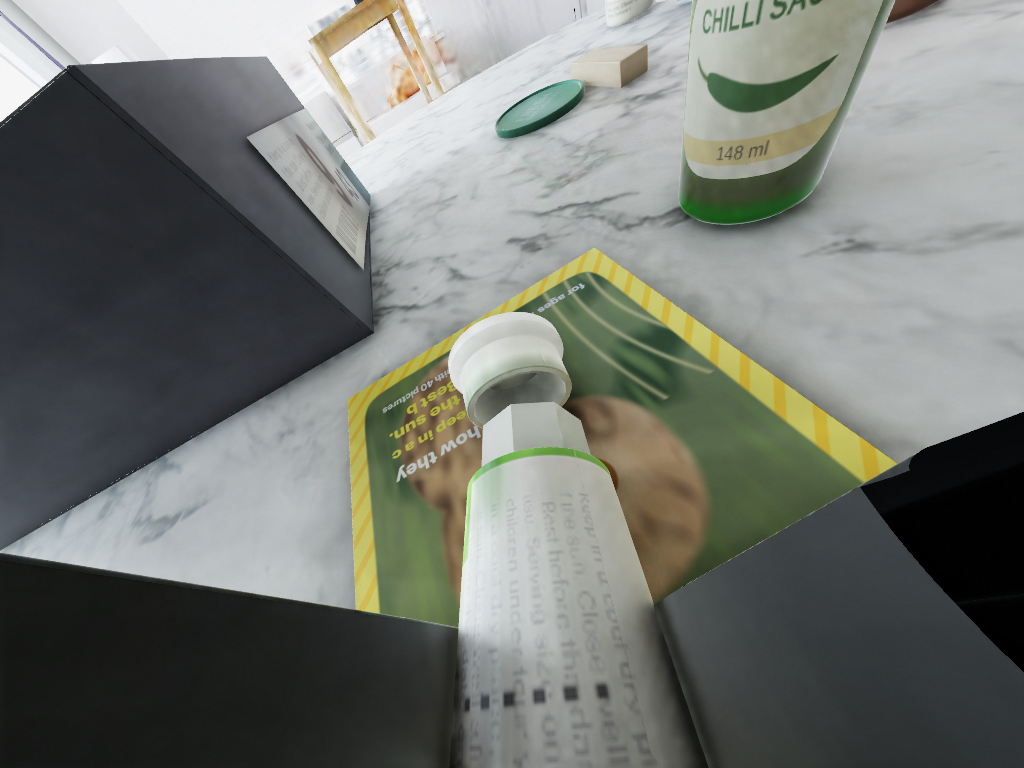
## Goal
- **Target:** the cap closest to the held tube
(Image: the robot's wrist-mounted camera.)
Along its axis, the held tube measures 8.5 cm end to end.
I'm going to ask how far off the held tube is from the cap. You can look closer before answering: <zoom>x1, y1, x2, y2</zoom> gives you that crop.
<zoom>250, 138, 880, 768</zoom>
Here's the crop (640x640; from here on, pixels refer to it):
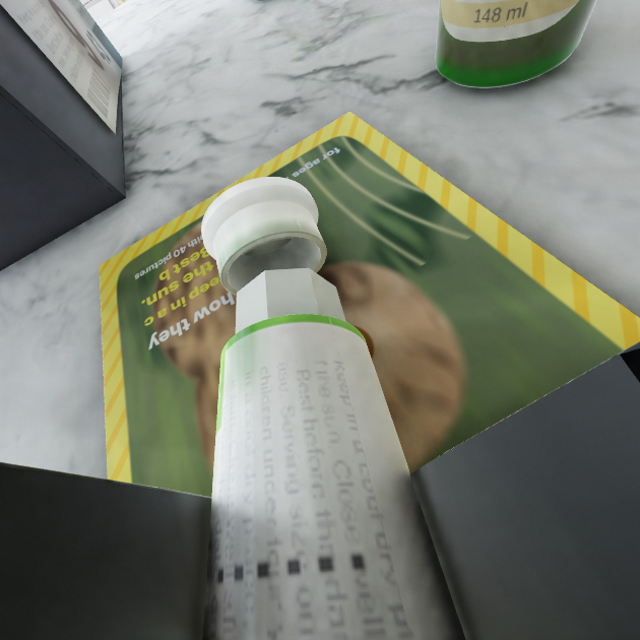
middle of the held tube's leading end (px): x=286, y=302
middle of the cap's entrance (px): x=275, y=269
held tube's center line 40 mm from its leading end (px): x=316, y=537
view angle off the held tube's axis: 51°
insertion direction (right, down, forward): [-0.25, -0.76, 0.59]
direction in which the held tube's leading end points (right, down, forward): [-0.05, -0.66, 0.75]
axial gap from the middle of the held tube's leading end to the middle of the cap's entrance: 0.0113 m
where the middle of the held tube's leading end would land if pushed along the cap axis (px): x=273, y=264
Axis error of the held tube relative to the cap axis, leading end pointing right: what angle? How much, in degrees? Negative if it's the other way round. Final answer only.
9
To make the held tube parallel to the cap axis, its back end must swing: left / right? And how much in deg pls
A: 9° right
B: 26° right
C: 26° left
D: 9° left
A
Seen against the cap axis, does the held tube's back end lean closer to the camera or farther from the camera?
closer
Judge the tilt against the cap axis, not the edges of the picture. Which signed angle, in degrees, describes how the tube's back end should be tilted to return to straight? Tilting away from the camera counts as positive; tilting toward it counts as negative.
+13°
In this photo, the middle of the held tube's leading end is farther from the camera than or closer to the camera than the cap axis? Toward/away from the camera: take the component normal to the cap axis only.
closer
